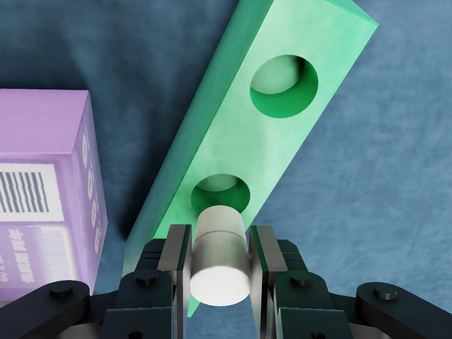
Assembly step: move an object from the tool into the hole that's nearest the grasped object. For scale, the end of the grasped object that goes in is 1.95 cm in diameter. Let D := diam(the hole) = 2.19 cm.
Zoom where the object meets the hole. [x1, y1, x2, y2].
[150, 140, 340, 330]
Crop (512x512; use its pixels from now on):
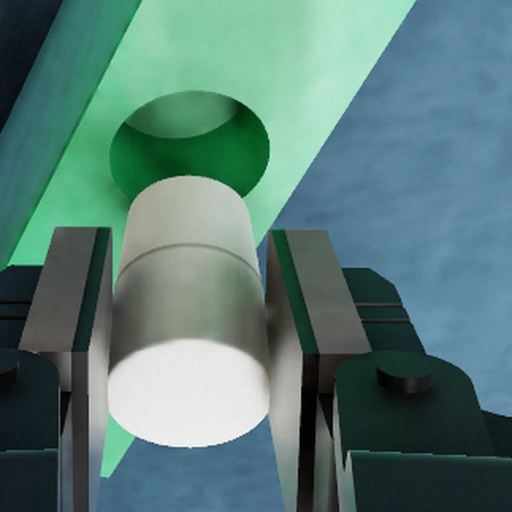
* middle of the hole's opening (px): (190, 156)
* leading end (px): (188, 218)
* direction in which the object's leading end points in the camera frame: [-0.01, -0.62, 0.79]
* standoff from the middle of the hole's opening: 3.6 mm
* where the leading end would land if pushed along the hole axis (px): (186, 201)
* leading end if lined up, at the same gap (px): (192, 173)

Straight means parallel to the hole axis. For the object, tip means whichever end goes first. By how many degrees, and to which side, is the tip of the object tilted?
5.4° to the right

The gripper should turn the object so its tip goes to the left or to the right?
So the tip goes to the left.

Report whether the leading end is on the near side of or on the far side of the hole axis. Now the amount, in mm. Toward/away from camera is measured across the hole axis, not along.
far side, 8.0 mm

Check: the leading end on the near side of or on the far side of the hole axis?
far side

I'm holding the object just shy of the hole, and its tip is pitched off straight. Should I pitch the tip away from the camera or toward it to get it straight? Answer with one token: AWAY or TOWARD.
AWAY

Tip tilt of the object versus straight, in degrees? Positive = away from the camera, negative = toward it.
-2.3°
